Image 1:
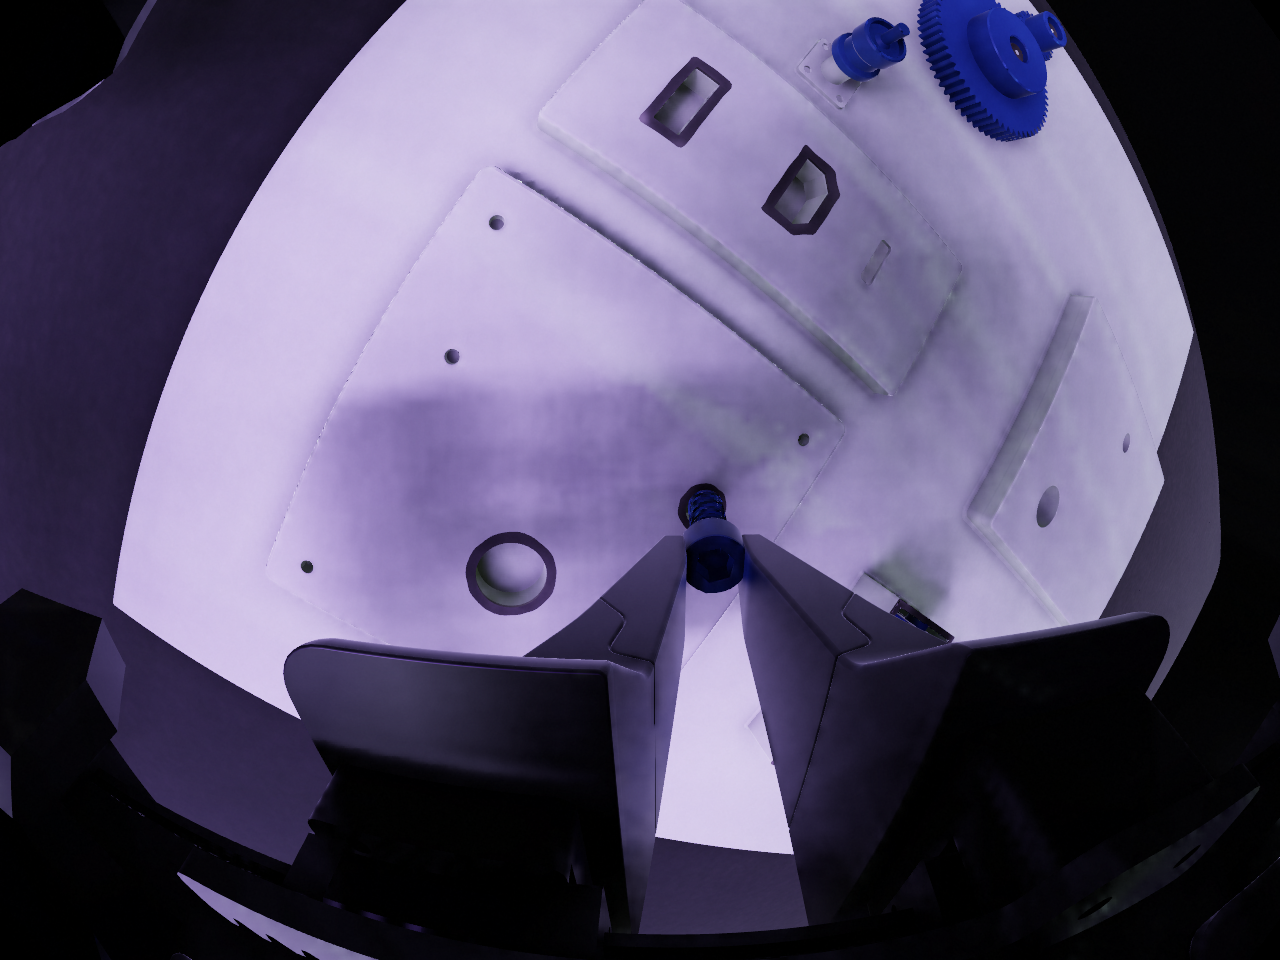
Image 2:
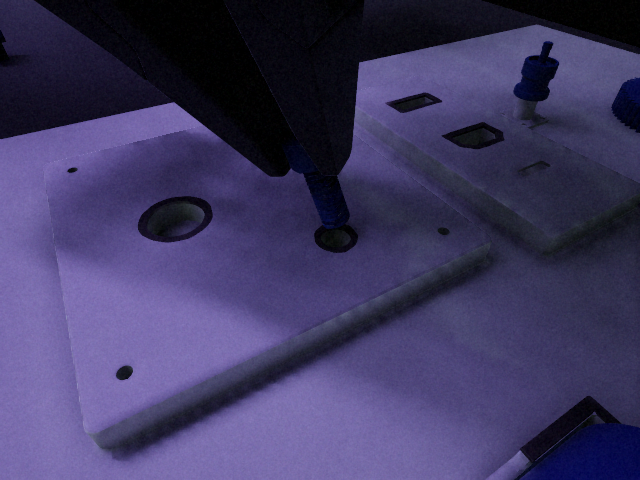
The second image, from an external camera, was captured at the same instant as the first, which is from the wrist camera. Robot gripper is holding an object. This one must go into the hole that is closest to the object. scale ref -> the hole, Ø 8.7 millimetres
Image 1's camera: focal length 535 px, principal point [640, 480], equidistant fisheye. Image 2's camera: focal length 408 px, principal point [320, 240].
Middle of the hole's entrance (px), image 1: [702, 508]
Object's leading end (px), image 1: [705, 505]
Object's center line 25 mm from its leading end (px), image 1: [713, 557]
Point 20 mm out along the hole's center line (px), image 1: [735, 538]
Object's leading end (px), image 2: [336, 219]
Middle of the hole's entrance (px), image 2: [335, 236]
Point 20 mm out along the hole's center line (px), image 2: [338, 178]
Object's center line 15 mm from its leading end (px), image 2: [320, 176]
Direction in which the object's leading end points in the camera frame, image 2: [0.30, 0.73, 0.61]
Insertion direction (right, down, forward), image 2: [0.00, 0.74, 0.68]
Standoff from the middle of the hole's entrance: 4 mm
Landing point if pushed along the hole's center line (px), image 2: [335, 230]
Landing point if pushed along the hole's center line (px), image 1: [698, 499]
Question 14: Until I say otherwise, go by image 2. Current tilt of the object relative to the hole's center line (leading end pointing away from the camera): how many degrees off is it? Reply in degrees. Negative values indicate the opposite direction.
-1
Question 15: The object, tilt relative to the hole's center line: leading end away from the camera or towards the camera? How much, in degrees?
Towards, 1 degree
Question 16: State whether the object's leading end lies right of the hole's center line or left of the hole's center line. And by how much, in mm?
0 mm
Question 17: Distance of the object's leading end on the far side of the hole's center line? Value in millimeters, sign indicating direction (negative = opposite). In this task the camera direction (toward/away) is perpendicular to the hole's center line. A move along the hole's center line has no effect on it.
3
